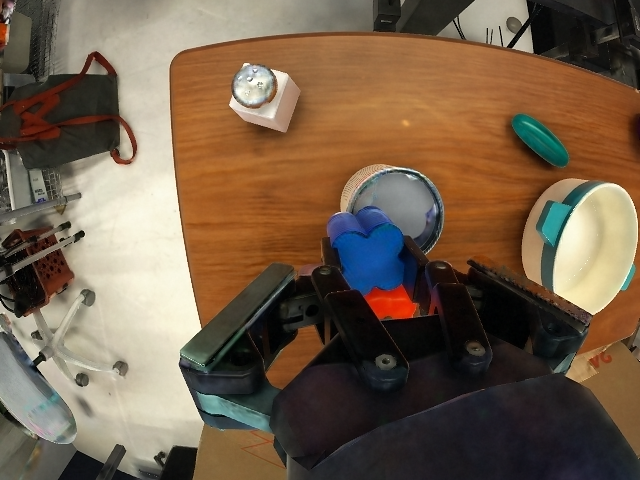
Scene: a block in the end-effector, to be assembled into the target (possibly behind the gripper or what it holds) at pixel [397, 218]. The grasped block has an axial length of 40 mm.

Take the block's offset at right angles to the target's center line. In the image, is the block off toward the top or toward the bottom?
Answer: Bottom

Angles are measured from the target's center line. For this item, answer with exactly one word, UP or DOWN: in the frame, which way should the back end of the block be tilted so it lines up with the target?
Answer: UP

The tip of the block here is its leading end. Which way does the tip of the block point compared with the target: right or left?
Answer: Left

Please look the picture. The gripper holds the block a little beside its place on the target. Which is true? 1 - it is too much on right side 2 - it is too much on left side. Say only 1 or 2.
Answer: 2

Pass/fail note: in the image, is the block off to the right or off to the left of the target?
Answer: Off to the left

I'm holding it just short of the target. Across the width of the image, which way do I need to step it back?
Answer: To the right.
